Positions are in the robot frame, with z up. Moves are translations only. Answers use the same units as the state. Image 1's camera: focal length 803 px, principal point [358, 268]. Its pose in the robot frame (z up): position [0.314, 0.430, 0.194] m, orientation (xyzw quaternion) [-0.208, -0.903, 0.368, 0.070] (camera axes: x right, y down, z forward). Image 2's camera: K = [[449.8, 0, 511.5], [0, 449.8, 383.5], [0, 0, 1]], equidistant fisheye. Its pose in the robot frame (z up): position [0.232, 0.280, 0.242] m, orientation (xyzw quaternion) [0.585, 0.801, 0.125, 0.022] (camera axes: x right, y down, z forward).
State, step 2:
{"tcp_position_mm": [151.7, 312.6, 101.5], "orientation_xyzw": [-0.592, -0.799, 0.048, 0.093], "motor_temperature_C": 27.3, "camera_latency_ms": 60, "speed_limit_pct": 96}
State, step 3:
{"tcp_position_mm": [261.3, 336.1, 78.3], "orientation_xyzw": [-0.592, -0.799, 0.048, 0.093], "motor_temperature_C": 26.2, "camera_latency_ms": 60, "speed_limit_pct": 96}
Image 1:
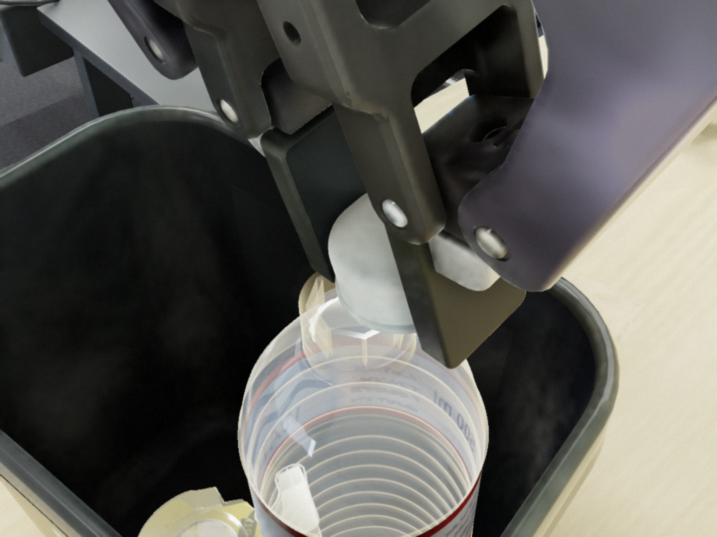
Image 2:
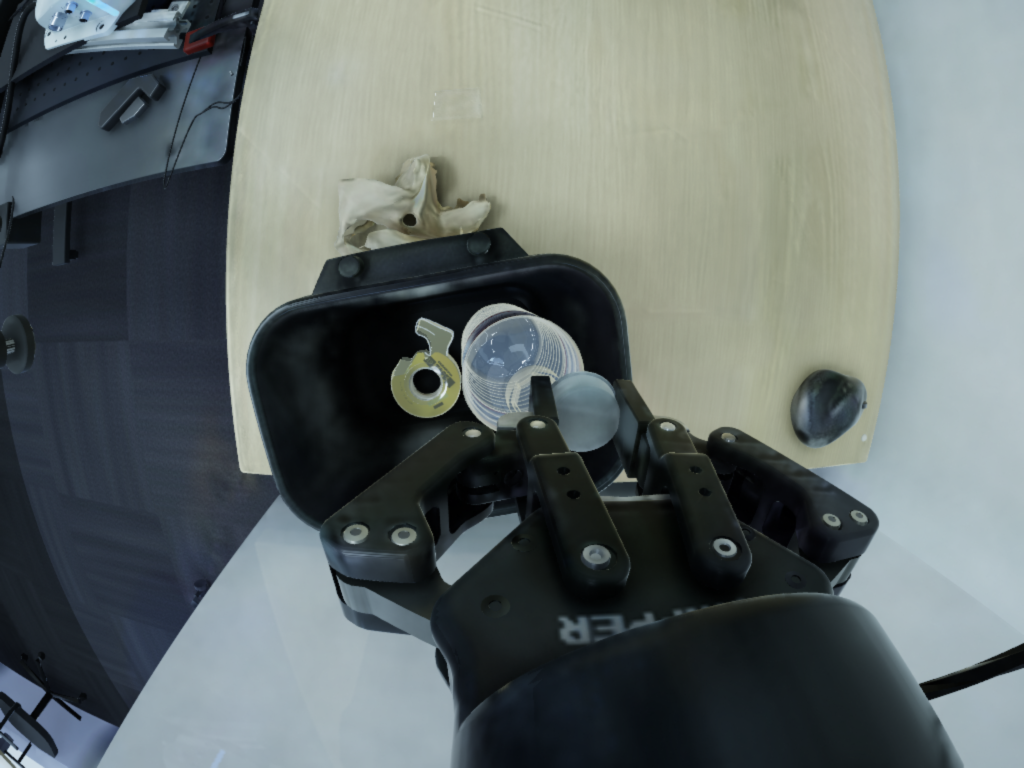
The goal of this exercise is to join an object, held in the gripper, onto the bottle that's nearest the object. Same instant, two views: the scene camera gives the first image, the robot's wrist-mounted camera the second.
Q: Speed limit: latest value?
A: 96%
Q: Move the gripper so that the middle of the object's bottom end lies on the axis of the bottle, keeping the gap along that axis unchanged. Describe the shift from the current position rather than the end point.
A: [6.3, -11.6, 0.0]
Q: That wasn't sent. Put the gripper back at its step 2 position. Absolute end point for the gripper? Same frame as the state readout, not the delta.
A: [151.7, 312.6, 101.5]
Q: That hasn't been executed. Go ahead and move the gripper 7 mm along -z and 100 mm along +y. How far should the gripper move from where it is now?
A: [0.0, 100.0, -7.0]
